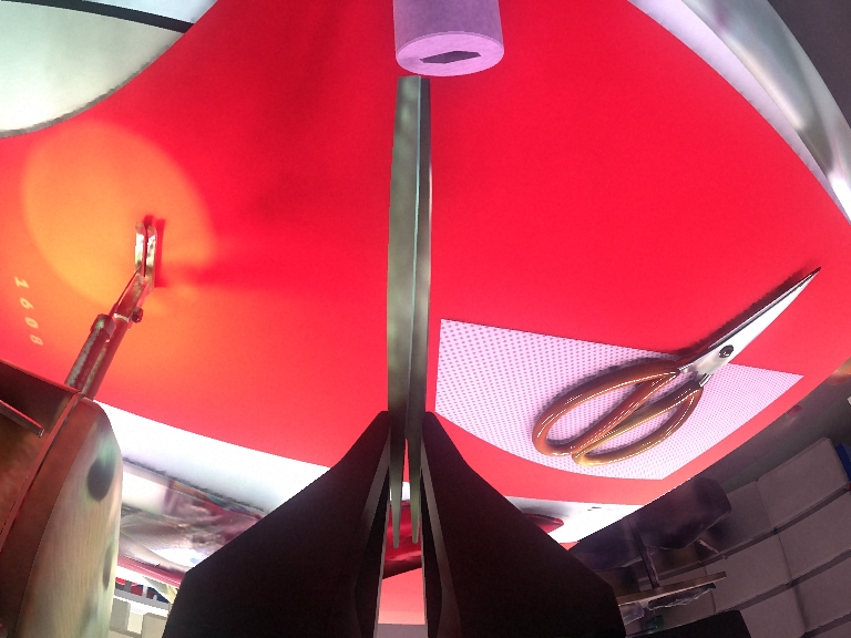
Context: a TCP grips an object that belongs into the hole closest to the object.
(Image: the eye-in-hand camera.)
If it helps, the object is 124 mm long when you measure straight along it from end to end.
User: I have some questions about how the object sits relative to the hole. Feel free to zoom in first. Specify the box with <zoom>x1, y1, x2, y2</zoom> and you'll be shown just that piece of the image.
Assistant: <zoom>300, 20, 510, 230</zoom>
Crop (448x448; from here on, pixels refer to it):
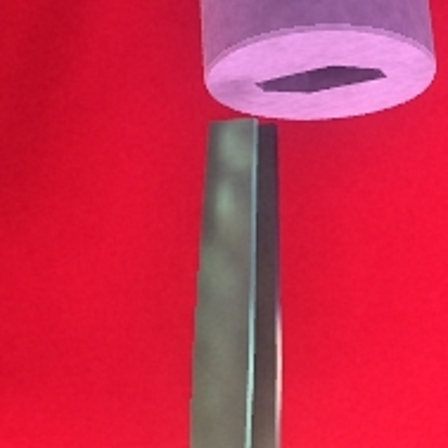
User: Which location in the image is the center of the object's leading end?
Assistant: (243,120)
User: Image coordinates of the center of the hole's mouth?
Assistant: (320,79)
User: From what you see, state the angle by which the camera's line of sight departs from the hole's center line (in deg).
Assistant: 66
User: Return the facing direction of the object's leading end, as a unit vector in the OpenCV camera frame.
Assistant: [0.03, -0.96, -0.29]
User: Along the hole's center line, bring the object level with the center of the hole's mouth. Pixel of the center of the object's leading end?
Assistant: (240,81)
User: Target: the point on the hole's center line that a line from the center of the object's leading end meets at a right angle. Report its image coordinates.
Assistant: (323,118)
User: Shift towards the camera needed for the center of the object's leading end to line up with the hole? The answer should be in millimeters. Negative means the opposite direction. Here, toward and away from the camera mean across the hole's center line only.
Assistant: -1
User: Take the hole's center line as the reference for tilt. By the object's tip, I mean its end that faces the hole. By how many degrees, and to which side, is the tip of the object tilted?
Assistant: 5° to the right
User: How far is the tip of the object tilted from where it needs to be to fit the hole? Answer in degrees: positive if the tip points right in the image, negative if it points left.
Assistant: +5°
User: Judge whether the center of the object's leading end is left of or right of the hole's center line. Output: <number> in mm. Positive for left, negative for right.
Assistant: 8
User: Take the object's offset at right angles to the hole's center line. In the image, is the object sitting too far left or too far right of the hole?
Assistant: Left
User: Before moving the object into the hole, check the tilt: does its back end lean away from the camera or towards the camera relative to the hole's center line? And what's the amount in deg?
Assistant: 7° away
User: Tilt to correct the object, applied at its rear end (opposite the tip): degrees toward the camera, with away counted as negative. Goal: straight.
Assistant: 7°
